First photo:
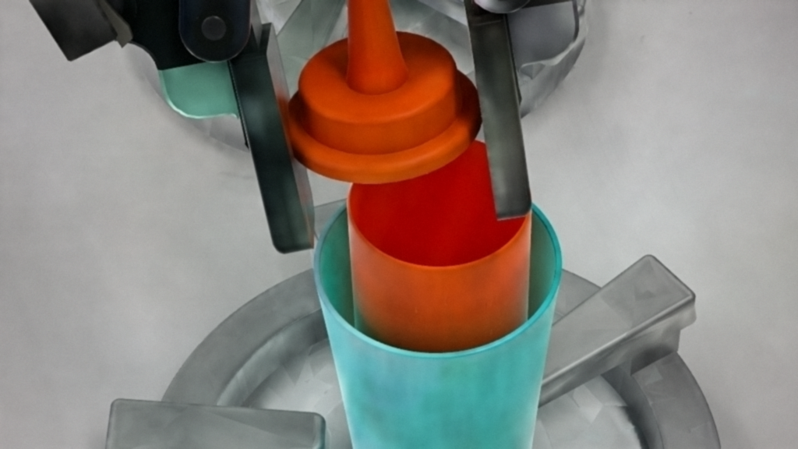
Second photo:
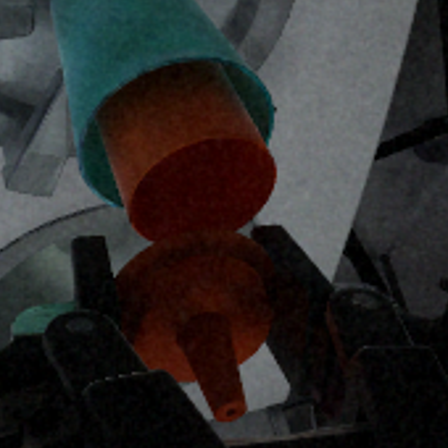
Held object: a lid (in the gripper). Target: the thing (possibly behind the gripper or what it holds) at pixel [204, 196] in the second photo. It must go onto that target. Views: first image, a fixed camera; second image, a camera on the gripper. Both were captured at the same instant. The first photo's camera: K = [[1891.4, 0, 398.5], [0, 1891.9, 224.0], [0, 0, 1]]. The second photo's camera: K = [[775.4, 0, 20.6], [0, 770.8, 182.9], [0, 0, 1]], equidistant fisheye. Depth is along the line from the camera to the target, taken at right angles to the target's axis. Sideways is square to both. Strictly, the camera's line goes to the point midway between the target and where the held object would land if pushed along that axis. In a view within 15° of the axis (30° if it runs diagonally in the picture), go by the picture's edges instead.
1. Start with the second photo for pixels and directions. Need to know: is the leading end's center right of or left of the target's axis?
left
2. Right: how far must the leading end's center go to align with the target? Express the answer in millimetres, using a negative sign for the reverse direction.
10.3
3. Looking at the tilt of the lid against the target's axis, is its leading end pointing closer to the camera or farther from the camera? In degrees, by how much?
9° farther
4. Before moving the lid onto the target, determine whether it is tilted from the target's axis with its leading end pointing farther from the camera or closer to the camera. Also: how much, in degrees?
9° farther
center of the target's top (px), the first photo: (439, 198)
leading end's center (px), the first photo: (383, 123)
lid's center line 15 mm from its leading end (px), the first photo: (374, 53)
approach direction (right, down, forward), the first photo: [0.04, 0.67, 0.74]
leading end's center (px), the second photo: (191, 297)
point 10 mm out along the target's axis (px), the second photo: (217, 228)
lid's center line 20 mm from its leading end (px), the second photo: (216, 370)
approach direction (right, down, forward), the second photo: [-0.13, -0.68, 0.72]
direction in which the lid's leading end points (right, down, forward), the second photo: [-0.08, -0.57, 0.82]
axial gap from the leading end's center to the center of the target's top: 24.5 mm
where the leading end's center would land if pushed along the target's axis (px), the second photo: (160, 212)
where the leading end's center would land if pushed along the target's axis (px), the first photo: (389, 215)
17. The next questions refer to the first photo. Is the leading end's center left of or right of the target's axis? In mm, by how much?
9.6 mm left
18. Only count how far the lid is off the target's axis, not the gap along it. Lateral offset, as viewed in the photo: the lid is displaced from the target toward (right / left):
Left
